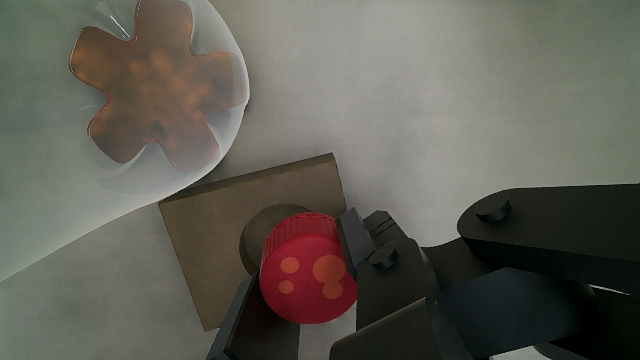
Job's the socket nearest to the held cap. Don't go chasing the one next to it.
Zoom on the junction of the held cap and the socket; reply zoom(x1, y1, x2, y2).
zoom(170, 100, 400, 330)
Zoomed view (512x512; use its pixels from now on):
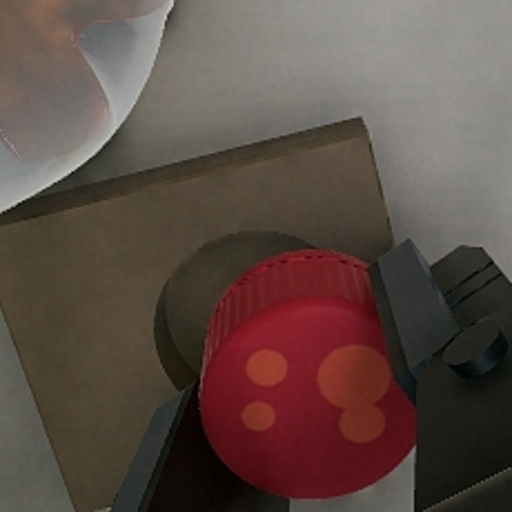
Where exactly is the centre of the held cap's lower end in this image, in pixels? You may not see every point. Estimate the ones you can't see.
[310, 344]
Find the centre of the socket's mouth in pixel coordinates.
[258, 331]
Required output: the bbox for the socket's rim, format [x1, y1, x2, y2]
[153, 231, 362, 425]
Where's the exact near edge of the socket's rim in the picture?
[267, 230]
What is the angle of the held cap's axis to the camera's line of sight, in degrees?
29°
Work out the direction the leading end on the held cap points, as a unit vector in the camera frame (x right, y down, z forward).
[-0.07, -0.29, 0.96]
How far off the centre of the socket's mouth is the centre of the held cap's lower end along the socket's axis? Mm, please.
9.6 mm
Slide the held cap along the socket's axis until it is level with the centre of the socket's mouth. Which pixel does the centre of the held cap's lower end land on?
[310, 318]
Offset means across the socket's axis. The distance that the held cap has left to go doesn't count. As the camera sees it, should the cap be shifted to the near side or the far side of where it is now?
the far side
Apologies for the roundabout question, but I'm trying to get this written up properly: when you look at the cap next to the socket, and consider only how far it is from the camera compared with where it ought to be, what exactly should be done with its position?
Move it farther from the camera
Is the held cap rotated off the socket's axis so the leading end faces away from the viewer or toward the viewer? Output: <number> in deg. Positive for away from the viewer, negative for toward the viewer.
-4
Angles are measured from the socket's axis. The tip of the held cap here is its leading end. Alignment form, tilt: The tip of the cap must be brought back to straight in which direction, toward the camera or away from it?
The tip must be brought back 4° away from the camera.
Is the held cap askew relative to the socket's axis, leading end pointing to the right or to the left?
Left
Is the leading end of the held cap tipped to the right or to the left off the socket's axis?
Left
